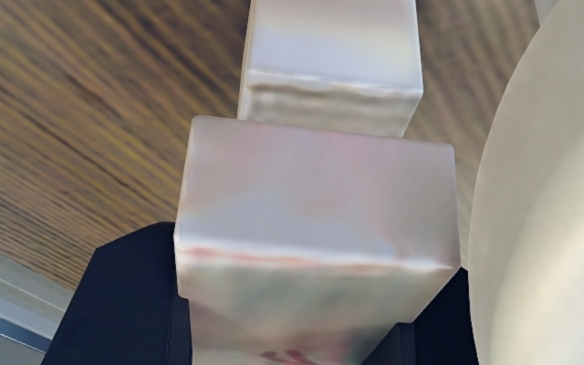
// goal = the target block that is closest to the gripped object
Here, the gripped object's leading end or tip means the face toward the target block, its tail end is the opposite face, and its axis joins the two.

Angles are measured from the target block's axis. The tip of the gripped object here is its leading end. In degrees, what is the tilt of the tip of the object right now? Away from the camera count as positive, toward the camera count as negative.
-4°
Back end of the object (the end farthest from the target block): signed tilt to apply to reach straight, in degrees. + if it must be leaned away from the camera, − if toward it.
-4°
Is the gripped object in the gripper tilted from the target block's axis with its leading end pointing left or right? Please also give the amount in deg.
right, 1°
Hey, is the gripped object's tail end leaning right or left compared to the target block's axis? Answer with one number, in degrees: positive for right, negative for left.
-1
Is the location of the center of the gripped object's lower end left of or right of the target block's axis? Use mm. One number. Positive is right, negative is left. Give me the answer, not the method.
-4
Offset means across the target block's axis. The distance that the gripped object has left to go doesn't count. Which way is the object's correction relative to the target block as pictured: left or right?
Right
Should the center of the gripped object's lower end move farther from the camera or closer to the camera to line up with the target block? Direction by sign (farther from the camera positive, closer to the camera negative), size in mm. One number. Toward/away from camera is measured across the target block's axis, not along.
7
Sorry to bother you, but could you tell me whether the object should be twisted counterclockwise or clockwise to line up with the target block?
Clockwise
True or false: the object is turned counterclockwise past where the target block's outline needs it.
True
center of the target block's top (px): (319, 135)
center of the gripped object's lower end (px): (293, 238)
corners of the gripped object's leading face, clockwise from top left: (192, 111), (455, 141), (352, 311), (195, 296)
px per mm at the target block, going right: 5.8
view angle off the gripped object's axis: 66°
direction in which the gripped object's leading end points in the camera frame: [0.06, -0.87, 0.48]
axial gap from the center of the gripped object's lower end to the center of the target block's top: 24 mm
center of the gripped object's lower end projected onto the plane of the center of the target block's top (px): (299, 108)
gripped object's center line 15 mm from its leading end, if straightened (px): (289, 337)
